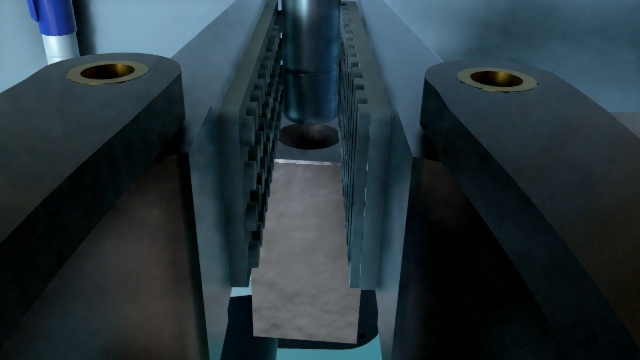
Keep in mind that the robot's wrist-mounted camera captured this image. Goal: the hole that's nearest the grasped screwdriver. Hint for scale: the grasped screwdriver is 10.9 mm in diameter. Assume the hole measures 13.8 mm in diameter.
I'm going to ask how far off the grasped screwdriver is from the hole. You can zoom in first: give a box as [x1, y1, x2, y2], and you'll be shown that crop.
[160, 20, 390, 250]
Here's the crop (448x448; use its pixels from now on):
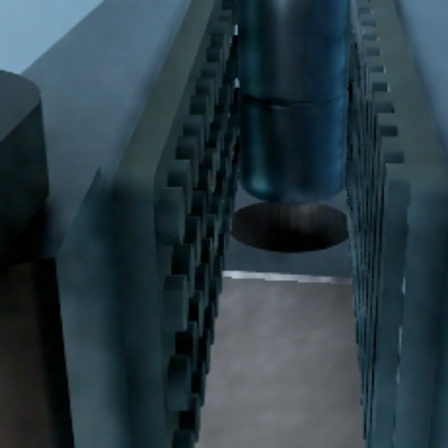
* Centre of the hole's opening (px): (290, 225)
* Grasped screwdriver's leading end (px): (292, 184)
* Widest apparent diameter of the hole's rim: 127 px
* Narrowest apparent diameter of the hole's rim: 52 px
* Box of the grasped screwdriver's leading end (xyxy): [239, 165, 344, 205]
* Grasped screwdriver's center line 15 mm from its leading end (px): (293, 40)
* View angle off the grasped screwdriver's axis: 68°
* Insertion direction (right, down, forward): [-0.03, 0.88, 0.48]
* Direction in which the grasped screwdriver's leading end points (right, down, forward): [-0.02, 0.87, 0.49]
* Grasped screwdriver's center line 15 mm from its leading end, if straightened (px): (295, 40)
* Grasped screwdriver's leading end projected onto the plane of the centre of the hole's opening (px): (291, 237)
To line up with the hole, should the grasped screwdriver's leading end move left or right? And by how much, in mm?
Left, 0.1 mm
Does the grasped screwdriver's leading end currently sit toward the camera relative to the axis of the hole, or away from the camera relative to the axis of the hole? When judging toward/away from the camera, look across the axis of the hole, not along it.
Toward
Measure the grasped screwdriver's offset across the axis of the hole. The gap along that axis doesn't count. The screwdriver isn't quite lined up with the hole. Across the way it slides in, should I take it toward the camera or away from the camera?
away
